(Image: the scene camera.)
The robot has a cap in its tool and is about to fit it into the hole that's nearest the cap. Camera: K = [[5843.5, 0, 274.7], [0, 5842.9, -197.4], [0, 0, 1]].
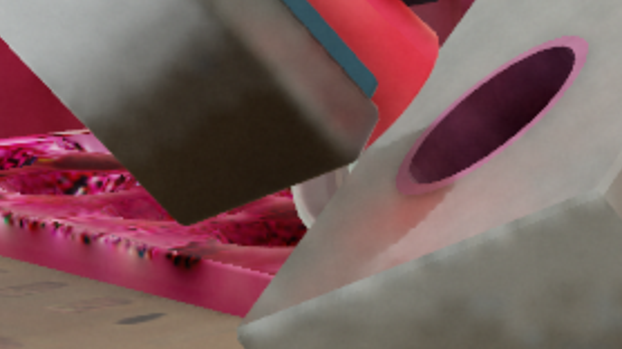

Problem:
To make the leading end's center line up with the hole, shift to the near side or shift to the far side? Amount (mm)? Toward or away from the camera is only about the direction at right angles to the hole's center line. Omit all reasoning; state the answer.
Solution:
far side, 2.7 mm
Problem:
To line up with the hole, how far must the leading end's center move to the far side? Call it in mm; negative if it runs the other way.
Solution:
2.7
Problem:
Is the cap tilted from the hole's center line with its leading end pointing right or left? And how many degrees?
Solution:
right, 8 degrees
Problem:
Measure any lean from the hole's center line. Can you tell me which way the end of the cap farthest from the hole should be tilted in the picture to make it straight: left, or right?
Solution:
Right
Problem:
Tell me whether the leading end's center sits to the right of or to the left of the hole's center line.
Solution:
left
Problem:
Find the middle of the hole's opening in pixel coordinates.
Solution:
(491,114)
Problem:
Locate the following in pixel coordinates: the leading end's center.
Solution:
(375,104)
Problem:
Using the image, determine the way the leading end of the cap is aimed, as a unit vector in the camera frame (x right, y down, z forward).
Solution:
[0.70, 0.67, 0.25]
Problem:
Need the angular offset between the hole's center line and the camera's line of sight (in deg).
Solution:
73 degrees
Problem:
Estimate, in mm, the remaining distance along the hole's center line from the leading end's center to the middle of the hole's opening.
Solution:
7.4 mm
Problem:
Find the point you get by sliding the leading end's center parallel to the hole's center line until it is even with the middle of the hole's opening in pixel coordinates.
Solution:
(432,174)
